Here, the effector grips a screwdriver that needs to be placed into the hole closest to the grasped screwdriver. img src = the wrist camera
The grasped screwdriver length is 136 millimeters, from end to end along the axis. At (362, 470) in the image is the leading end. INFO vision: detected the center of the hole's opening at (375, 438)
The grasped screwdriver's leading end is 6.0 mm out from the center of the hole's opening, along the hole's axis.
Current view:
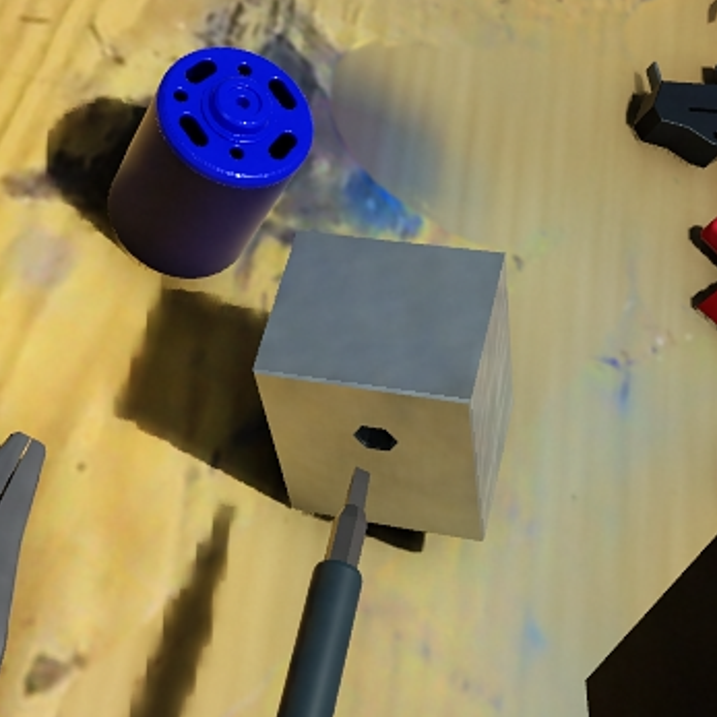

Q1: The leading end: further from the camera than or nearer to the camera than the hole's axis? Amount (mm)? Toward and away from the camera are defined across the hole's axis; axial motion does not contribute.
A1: 0.4 mm nearer

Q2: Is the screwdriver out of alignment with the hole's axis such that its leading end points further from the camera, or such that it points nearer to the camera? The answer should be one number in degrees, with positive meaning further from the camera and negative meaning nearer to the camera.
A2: 4.5

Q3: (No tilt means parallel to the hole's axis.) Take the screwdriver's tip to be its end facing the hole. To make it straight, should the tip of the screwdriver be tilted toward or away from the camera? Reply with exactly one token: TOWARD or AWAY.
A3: TOWARD

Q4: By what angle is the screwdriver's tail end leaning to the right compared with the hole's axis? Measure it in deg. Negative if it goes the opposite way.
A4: 1.5

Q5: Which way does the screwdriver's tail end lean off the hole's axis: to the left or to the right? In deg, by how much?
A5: 1.5° right

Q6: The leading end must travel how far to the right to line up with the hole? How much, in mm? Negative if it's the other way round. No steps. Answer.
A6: 0.6
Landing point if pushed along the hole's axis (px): (371, 436)
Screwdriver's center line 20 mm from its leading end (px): (335, 586)
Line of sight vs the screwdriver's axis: 57.3°
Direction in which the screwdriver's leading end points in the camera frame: [0.29, -0.77, 0.57]
